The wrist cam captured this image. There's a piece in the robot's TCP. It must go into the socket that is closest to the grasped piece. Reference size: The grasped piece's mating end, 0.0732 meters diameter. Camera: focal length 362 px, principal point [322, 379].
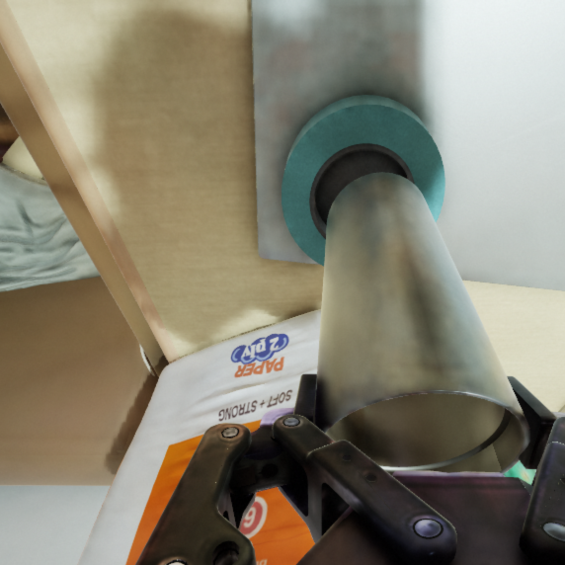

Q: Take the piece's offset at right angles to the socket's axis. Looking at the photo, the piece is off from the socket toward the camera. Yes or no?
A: No
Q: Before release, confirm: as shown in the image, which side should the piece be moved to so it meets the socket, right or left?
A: Left
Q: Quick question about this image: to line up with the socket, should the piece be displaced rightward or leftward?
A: It should be displaced leftward.
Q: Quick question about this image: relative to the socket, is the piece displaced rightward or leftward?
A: It's displaced rightward.
